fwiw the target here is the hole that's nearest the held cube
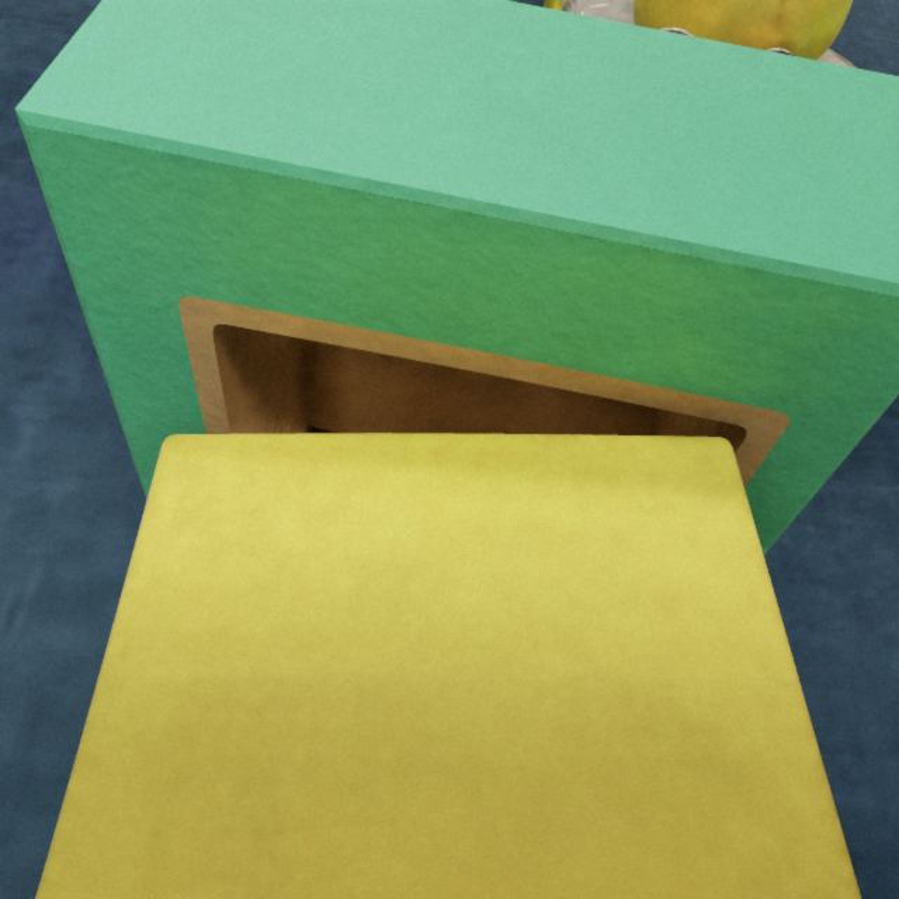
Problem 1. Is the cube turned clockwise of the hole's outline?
No.

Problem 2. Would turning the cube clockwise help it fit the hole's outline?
Yes.

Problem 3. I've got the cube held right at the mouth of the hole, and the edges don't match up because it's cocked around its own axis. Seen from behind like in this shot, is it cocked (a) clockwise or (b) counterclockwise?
b

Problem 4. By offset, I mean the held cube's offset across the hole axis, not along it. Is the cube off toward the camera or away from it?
toward

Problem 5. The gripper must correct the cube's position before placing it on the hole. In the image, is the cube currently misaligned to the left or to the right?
To the right

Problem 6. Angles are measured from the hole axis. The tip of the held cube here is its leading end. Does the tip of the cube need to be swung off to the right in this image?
Yes.

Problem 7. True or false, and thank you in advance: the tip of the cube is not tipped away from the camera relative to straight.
False

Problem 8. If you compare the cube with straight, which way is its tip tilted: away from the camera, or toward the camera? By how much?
Away from the camera, 7 degrees
